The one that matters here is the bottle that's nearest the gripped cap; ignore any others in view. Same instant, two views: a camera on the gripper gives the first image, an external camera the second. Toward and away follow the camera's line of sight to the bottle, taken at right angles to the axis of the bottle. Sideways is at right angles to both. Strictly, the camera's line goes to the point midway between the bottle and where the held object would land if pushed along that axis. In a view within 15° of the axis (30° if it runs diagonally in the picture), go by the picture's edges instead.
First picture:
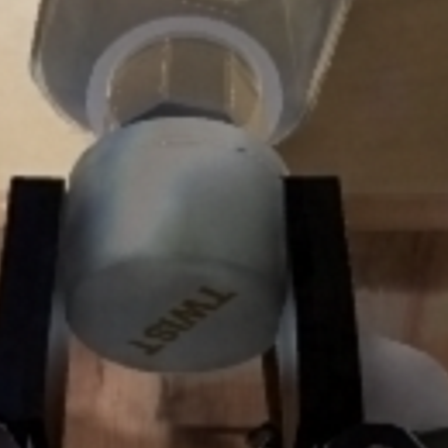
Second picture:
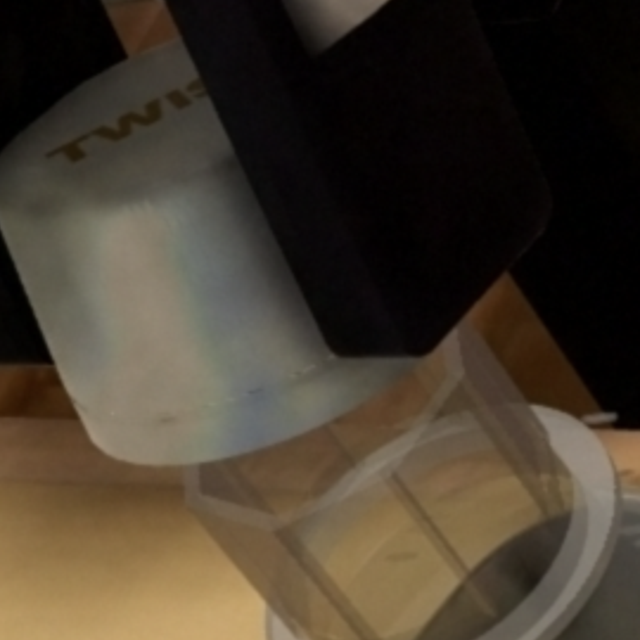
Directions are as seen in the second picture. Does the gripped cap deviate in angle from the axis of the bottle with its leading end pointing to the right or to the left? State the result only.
left
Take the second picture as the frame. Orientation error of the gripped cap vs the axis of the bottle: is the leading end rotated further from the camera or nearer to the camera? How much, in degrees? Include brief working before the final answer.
If it were straight, the gripped cap would be seen about 54° from end-on
It's seen about 65° from end-on
Its rear end leans 65 - 54 = 11° further from the camera, so its leading end points nearer to the camera
So: nearer, 11 degrees
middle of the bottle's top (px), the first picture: (180, 171)
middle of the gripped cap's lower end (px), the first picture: (179, 194)
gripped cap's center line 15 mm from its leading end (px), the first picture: (177, 280)
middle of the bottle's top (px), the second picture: (318, 396)
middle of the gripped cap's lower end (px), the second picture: (277, 346)
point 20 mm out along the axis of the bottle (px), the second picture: (187, 225)
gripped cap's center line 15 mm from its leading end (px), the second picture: (203, 180)
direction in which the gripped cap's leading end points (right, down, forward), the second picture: [0.36, 0.82, 0.44]
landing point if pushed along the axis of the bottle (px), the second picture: (317, 398)
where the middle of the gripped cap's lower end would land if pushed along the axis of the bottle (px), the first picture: (180, 170)
